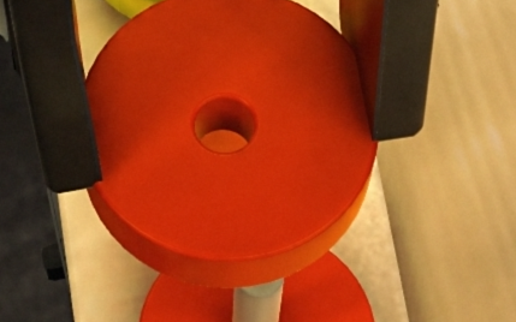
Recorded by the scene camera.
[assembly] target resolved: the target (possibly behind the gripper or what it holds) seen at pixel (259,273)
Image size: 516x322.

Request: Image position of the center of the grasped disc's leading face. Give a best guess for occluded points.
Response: [226, 153]

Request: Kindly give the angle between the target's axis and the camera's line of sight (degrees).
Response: 19°

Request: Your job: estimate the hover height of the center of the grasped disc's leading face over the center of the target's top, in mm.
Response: 24.5 mm

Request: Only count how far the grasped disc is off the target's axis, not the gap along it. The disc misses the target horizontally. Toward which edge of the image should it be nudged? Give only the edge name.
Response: right

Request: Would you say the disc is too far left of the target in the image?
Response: Yes

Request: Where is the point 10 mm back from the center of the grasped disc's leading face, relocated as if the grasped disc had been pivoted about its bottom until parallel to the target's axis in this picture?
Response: [227, 121]

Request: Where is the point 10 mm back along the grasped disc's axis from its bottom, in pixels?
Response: [228, 119]

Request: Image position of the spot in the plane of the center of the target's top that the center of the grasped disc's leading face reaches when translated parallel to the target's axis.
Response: [224, 220]

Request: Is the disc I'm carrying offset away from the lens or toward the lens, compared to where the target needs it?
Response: It's offset away from the lens.

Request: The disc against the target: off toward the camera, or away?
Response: away

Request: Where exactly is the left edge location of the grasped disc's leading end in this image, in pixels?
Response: [81, 143]

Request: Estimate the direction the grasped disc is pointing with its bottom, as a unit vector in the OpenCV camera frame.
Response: [0.01, 0.35, 0.94]

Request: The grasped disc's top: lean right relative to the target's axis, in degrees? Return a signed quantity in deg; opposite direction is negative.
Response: 0
